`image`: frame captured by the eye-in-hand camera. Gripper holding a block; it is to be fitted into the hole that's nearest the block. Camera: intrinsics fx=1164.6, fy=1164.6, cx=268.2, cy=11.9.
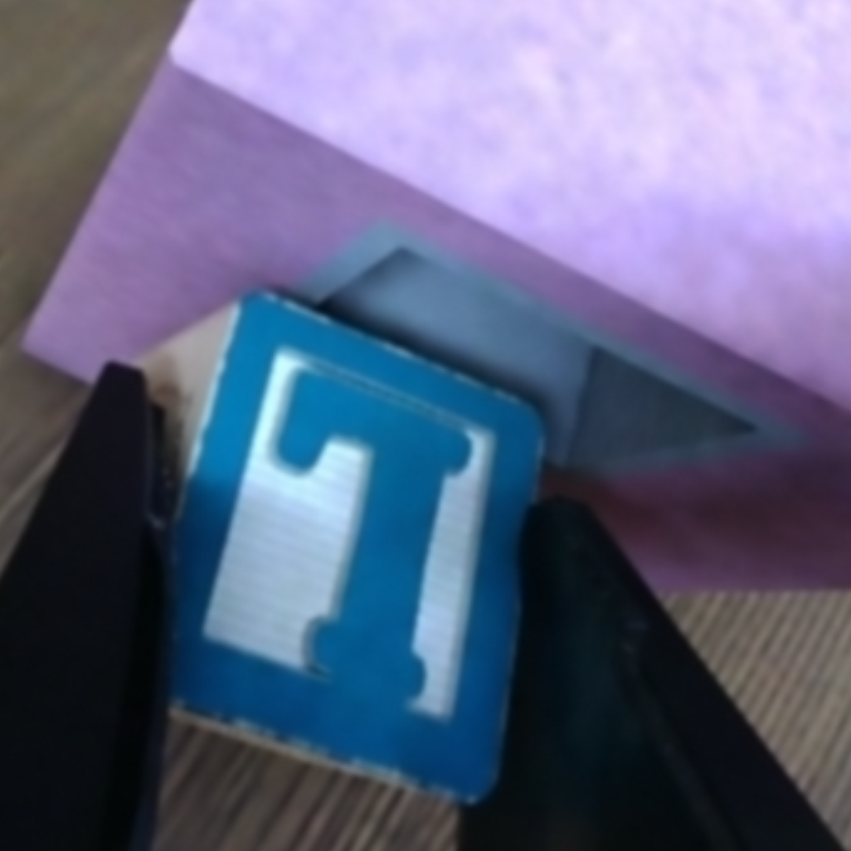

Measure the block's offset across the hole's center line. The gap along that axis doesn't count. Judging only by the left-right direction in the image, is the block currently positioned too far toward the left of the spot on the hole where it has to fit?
Yes
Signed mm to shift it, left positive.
-14.1 mm
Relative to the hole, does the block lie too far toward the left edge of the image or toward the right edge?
It lies too far toward the left edge.
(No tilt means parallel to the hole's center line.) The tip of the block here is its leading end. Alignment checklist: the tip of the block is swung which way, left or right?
left
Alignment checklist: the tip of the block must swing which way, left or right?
right
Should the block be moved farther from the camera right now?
No
